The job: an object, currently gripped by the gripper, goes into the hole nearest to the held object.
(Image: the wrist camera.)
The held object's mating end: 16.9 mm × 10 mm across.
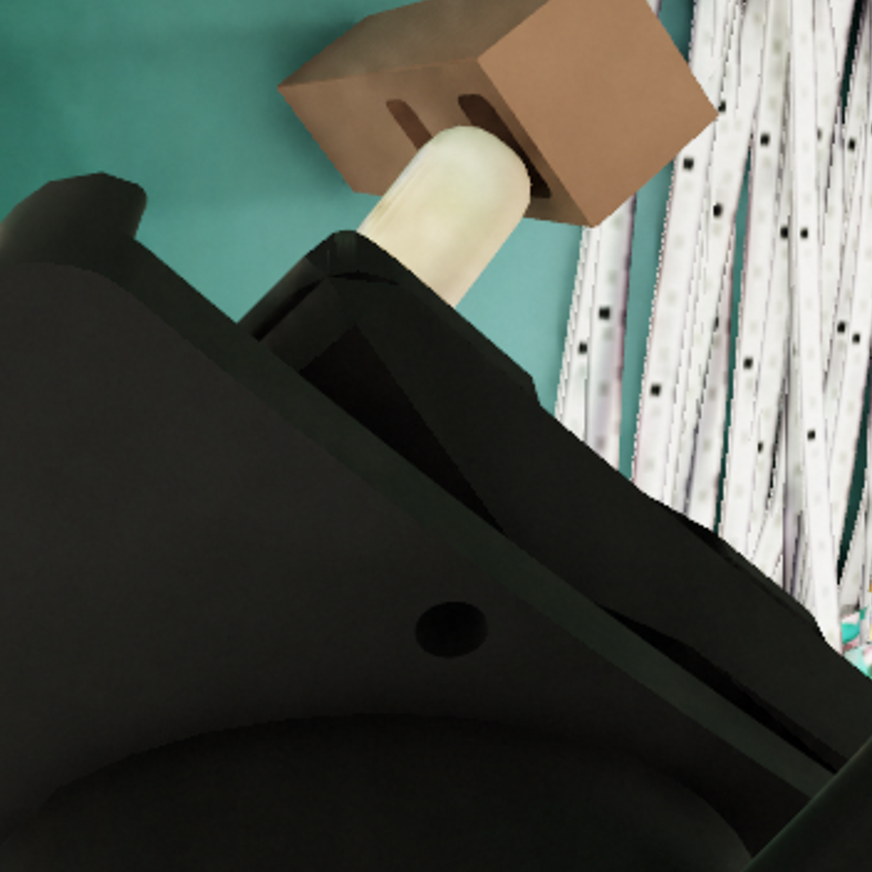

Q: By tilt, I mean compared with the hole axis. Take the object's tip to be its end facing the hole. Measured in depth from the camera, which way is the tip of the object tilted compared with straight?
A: Toward the camera
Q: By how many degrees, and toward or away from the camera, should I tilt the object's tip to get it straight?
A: 3.1 degrees, away from the camera.
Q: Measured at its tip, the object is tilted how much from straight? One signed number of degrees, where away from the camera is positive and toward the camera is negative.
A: -3.1°
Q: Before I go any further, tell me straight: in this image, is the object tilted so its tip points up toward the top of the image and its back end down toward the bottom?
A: Yes
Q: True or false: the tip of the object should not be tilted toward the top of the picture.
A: True
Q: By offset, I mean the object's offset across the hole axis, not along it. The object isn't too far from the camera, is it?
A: No, it isn't.
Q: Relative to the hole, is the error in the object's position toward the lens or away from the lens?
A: Toward the lens
